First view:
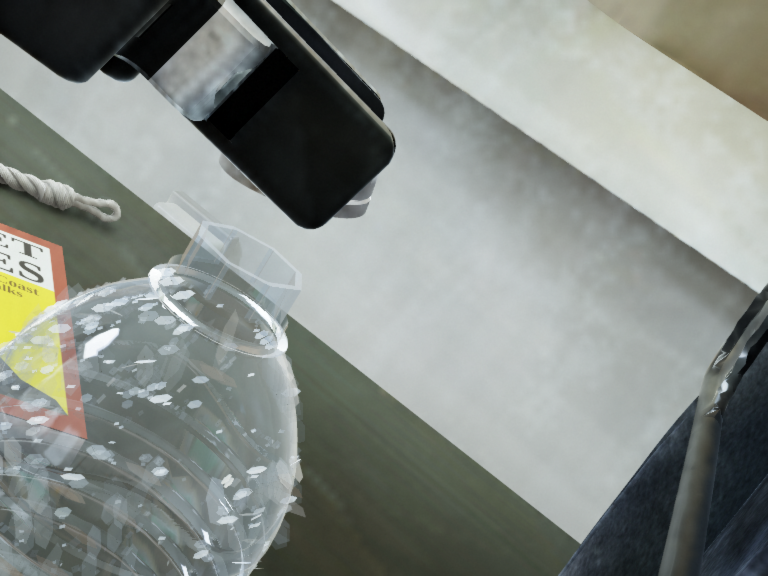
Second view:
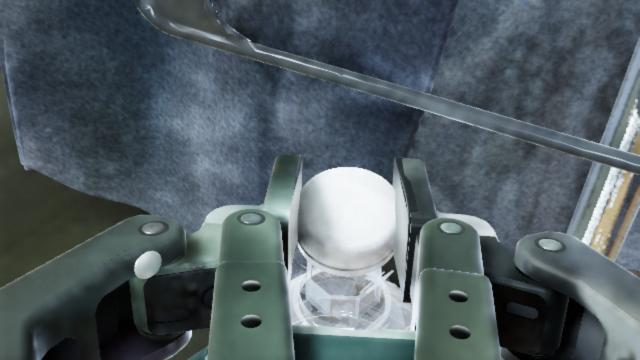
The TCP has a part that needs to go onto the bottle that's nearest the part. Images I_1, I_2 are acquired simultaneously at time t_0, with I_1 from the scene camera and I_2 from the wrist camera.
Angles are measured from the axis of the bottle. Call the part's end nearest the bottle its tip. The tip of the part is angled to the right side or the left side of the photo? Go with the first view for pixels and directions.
It is angled to the right side.

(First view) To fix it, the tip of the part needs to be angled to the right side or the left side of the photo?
It needs to be angled to the left side.
